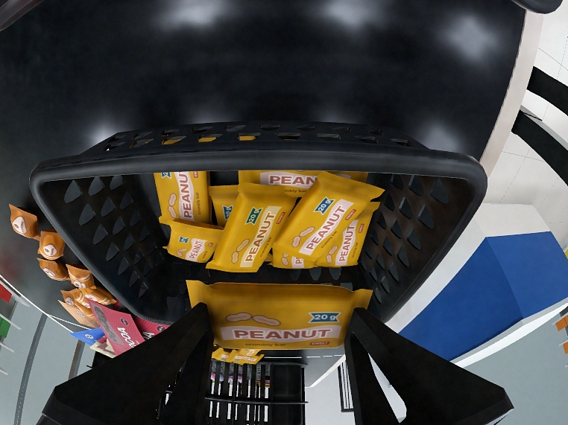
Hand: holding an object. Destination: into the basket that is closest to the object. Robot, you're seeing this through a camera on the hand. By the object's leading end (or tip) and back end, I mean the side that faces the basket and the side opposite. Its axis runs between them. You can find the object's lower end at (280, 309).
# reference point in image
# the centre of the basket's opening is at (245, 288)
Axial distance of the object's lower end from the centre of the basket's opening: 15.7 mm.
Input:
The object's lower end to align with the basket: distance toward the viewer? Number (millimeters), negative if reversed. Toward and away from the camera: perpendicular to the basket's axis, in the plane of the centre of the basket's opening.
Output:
-11.9
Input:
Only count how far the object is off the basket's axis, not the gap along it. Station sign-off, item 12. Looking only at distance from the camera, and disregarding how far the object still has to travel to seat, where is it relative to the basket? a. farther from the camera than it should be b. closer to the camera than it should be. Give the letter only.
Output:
b
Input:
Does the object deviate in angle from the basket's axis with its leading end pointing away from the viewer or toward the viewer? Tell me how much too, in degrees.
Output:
Away, 20°
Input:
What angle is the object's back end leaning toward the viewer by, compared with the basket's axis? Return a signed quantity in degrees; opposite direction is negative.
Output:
20
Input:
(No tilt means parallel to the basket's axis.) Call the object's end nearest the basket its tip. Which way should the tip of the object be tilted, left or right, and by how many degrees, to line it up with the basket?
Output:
Left, 2 degrees
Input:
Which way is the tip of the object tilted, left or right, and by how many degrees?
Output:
Right, 2 degrees
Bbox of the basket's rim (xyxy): [30, 180, 484, 326]
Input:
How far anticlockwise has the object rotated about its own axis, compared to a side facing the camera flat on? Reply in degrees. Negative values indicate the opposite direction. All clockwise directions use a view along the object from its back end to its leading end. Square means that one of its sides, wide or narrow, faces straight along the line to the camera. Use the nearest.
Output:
0
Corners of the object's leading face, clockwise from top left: (214, 279), (346, 280), (335, 330), (225, 330)
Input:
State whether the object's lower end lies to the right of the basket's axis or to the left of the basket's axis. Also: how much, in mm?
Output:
Right, 16.7 mm
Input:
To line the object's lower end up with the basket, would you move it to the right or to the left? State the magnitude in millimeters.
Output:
Left, 16.7 mm
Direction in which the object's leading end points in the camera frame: [0.00, -0.41, 0.91]
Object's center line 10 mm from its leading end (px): (280, 327)
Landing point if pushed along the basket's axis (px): (280, 278)
